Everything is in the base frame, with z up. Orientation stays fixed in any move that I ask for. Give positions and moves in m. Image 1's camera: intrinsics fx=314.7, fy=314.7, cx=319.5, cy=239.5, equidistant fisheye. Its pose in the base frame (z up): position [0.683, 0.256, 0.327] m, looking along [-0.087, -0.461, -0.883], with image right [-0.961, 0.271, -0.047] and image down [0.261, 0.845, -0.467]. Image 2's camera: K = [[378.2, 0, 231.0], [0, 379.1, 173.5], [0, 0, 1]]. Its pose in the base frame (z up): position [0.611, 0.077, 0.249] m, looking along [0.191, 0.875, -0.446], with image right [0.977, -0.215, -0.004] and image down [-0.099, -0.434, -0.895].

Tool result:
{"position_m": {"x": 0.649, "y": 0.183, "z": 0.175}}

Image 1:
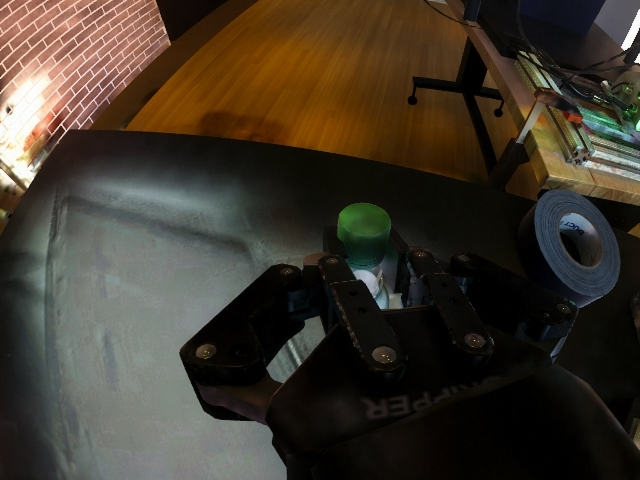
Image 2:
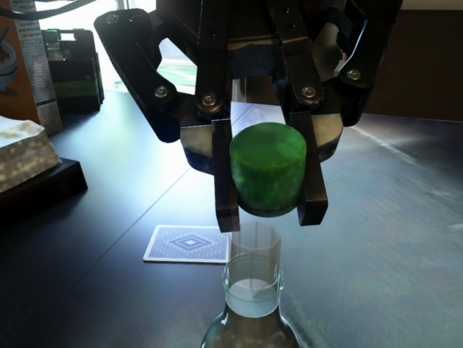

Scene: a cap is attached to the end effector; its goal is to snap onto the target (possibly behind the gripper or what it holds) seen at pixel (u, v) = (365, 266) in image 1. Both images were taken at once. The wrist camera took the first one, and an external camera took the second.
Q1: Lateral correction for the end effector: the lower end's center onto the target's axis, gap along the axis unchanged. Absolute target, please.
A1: {"x": 0.645, "y": 0.185, "z": 0.175}
